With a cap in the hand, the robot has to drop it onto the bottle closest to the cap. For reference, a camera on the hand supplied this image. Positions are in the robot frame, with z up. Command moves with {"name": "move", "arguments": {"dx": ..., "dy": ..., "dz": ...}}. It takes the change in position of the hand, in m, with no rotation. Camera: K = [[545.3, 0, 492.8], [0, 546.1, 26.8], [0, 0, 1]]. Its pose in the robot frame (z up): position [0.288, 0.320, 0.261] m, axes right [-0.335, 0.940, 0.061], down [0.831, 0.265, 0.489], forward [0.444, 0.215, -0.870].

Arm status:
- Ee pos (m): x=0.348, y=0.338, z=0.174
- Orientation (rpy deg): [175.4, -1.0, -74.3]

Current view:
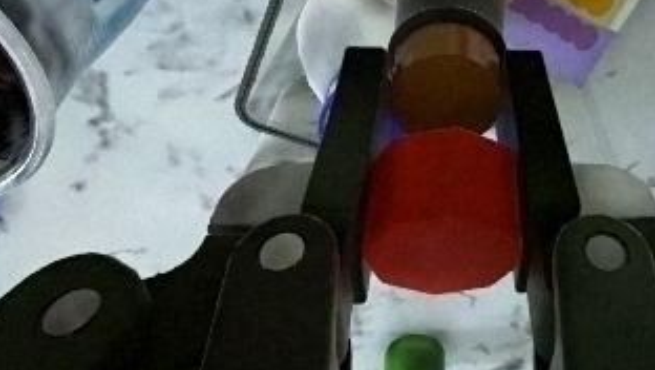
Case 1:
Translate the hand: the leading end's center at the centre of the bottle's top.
{"name": "move", "arguments": {"dx": -0.005, "dy": -0.002, "dz": -0.013}}
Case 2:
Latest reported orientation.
[175.4, -1.0, -74.3]
